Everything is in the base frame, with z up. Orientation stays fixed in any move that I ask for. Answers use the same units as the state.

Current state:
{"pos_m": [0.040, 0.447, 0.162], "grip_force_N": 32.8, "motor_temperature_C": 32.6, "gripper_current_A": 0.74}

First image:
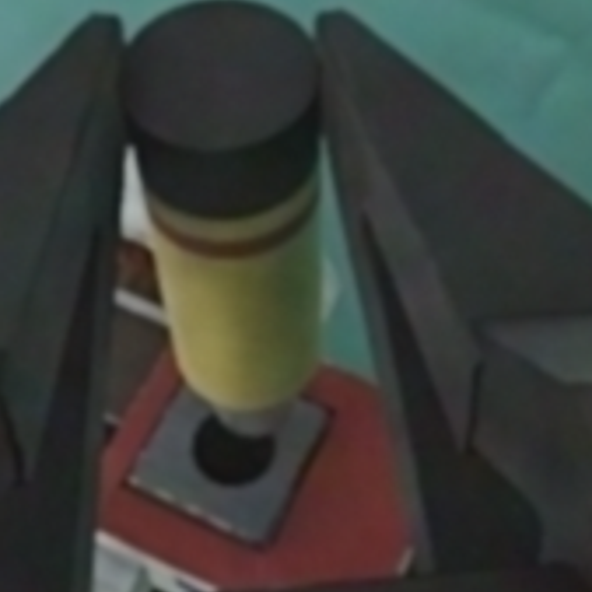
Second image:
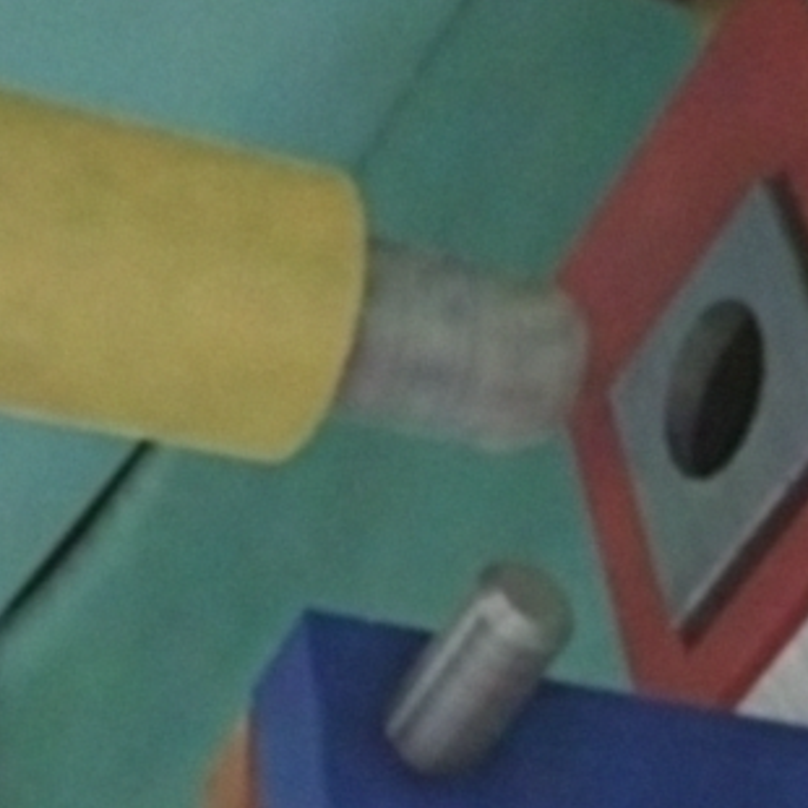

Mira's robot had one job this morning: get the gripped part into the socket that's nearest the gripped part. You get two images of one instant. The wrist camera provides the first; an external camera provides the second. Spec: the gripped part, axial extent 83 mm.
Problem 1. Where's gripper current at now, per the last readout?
0.74 A

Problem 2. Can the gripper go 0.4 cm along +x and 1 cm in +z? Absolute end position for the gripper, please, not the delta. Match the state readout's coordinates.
[0.044, 0.447, 0.172]
